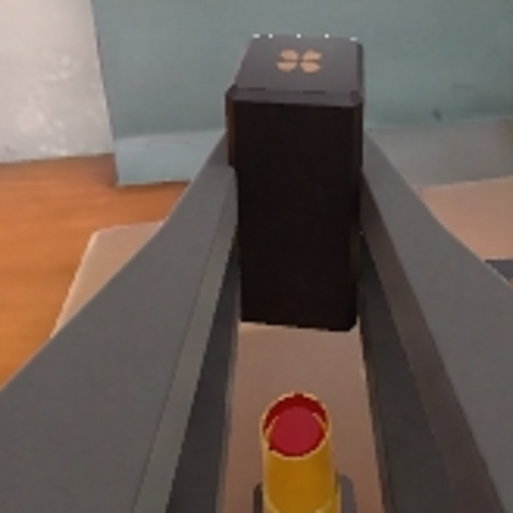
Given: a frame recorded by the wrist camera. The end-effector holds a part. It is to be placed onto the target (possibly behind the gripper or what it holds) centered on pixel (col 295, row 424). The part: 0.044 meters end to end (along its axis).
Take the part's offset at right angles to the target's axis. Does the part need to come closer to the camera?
Yes.

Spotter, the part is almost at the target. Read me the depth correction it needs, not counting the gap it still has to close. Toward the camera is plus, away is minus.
+1.6 mm

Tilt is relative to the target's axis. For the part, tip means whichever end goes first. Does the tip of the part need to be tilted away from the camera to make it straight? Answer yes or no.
no

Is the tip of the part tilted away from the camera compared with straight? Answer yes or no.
yes

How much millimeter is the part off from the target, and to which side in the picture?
3.2 mm to the right

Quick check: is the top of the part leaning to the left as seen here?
No.

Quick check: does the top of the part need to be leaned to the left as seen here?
Yes.

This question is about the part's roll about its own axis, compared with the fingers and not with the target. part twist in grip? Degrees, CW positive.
+7°

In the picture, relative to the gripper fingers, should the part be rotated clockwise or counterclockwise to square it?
It should be rotated counterclockwise.

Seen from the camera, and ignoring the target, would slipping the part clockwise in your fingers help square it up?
No
